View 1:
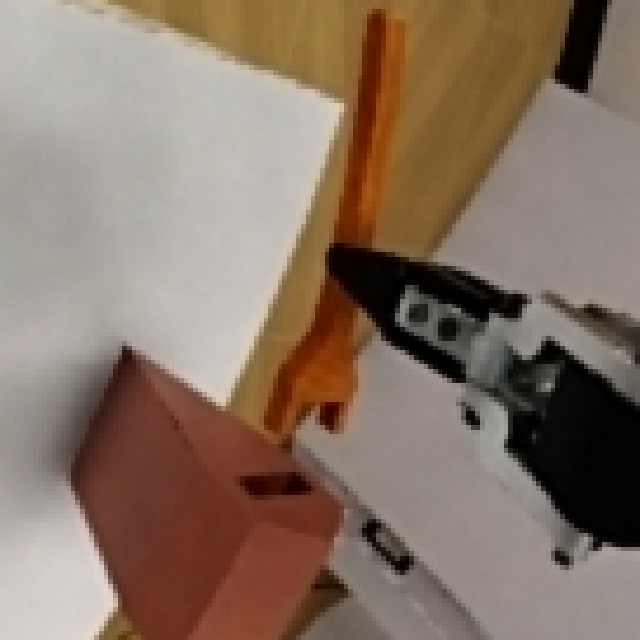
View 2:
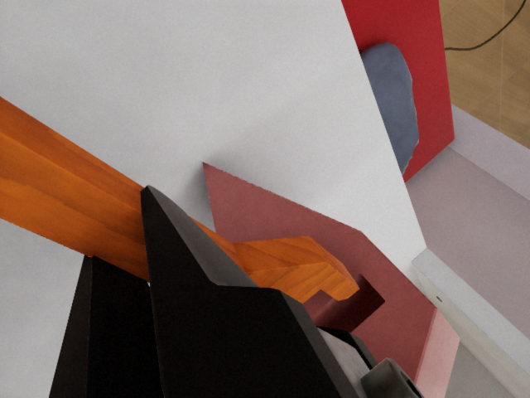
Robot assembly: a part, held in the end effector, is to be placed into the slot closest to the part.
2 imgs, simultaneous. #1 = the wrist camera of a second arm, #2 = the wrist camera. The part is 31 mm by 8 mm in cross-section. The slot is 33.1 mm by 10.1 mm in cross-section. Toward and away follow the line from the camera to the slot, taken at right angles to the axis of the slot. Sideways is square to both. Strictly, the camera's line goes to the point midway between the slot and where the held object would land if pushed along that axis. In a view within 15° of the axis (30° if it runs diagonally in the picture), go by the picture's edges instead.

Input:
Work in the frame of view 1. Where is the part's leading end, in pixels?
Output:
[302, 430]

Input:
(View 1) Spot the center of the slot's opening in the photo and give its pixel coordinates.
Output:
[275, 484]

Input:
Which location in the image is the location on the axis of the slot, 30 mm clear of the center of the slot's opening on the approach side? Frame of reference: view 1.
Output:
[320, 391]

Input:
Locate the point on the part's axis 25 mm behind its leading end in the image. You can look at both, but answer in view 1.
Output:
[328, 344]

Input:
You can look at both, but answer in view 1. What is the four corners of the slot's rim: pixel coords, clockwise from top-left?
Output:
[233, 477], [295, 471], [315, 491], [254, 498]

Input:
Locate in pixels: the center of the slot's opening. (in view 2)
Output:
[326, 328]

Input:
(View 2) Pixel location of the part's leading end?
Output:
[299, 317]

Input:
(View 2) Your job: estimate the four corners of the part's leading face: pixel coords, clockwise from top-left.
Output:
[244, 342], [342, 263], [360, 289], [256, 371]

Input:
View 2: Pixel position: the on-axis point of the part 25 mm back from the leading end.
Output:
[232, 281]

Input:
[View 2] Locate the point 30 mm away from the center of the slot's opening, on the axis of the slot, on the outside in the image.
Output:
[274, 306]

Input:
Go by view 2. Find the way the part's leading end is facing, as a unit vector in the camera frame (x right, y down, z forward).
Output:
[0.57, 0.47, 0.68]

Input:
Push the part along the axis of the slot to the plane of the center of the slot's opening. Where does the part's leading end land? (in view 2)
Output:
[326, 329]

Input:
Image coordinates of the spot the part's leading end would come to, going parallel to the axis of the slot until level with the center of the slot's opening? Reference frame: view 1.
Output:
[276, 485]

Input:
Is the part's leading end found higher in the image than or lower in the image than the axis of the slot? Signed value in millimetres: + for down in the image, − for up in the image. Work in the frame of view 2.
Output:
0.1

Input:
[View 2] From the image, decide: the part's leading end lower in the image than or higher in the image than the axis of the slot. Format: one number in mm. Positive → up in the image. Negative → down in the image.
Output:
-0.1

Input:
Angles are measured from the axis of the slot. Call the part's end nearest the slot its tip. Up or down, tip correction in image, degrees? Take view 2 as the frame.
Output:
Up 2.8°

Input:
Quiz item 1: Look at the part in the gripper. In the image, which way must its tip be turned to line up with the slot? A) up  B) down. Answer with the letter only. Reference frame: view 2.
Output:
A

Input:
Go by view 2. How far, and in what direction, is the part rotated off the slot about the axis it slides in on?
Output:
4.9 degrees clockwise

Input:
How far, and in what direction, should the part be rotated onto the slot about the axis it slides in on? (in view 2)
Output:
4.9 degrees counterclockwise

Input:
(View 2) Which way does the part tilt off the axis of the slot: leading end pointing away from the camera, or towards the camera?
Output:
Towards

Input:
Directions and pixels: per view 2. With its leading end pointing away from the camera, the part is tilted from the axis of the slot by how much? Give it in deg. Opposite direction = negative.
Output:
-8.6
